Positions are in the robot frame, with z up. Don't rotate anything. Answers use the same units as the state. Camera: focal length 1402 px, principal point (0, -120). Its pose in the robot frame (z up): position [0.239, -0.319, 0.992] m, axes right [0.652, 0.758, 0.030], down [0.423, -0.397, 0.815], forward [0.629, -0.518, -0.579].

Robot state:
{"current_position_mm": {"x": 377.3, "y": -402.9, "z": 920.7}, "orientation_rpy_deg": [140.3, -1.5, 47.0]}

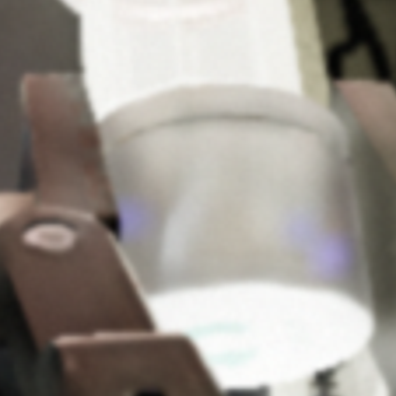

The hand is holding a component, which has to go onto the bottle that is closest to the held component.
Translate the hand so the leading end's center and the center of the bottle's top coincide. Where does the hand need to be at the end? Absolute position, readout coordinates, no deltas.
{"x": 378.6, "y": -405.5, "z": 916.4}

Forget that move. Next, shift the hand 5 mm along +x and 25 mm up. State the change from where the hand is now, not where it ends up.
{"x": 5.0, "y": 0.0, "z": 25.0}
